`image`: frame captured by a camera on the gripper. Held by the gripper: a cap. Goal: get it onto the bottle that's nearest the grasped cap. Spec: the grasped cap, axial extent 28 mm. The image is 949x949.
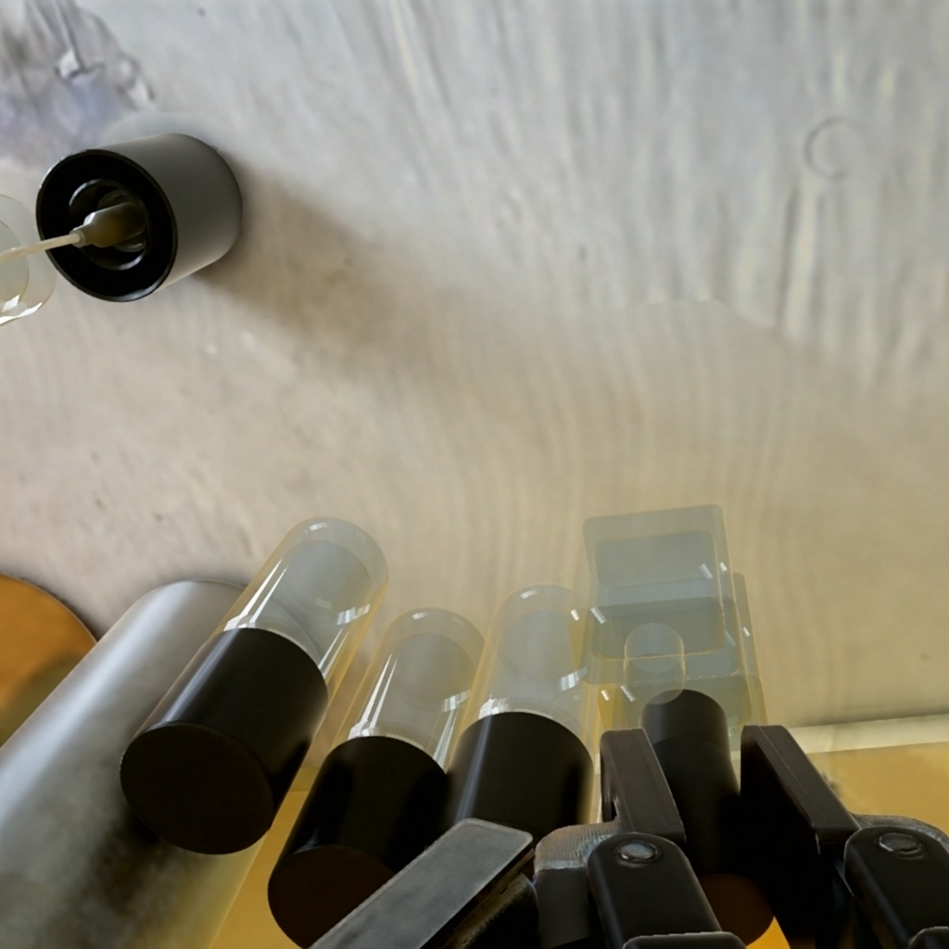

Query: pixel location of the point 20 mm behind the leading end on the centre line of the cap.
(701, 875)
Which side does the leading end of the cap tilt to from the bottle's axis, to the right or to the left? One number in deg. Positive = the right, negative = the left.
-10
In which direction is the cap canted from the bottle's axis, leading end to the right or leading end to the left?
Left
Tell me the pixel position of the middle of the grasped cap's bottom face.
(677, 778)
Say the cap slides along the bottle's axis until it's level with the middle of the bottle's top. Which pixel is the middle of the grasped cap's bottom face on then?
(675, 669)
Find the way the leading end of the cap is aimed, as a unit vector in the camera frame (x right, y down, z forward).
[-0.01, -0.49, 0.87]
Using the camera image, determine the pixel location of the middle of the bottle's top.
(654, 678)
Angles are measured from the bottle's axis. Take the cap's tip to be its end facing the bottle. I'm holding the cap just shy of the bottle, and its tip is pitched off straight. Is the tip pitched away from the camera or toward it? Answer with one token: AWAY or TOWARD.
TOWARD
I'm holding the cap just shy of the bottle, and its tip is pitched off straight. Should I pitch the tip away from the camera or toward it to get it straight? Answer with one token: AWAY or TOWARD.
AWAY
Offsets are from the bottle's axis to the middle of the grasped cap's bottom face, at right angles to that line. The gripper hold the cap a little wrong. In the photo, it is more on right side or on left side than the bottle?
Right side
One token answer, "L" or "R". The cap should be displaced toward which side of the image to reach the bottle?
L
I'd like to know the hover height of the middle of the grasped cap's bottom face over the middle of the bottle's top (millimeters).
33 mm
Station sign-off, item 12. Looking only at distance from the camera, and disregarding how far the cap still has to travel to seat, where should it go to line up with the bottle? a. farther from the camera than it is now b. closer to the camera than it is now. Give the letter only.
a
